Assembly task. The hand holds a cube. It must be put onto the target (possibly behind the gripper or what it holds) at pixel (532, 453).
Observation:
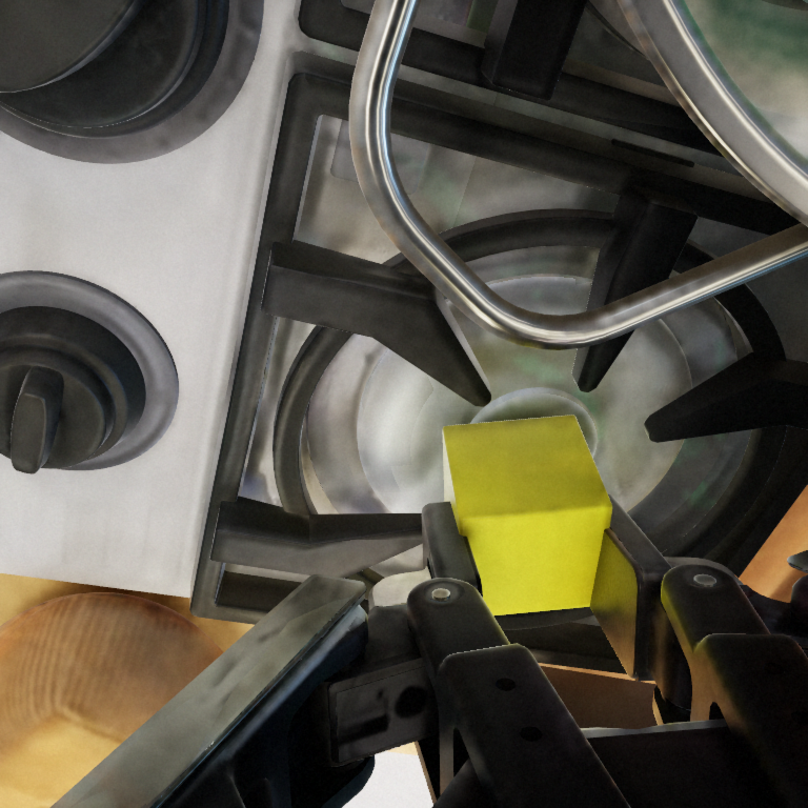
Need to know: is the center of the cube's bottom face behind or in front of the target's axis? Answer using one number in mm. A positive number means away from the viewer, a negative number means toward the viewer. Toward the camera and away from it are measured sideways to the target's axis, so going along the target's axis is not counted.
+1.7
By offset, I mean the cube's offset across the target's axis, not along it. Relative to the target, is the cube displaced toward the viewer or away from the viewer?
Away from the viewer
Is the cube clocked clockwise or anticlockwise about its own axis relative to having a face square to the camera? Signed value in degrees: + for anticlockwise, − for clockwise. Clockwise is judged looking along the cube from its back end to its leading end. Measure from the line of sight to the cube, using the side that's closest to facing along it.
-12.8
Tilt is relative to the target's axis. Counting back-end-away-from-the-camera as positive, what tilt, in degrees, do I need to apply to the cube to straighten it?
-1.6 degrees
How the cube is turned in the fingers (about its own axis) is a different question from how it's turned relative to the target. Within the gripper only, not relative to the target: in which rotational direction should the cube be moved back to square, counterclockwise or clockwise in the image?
Clockwise
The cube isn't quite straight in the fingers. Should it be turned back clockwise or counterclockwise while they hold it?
It should be turned back clockwise, 2.6 degrees.
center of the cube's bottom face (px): (507, 469)
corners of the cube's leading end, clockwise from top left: (441, 424), (575, 413), (565, 509), (444, 520)
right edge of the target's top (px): (596, 434)
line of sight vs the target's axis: 40.5°
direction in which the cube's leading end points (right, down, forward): [-0.07, -0.59, 0.80]
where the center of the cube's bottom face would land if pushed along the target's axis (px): (506, 467)
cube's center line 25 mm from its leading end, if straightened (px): (529, 548)
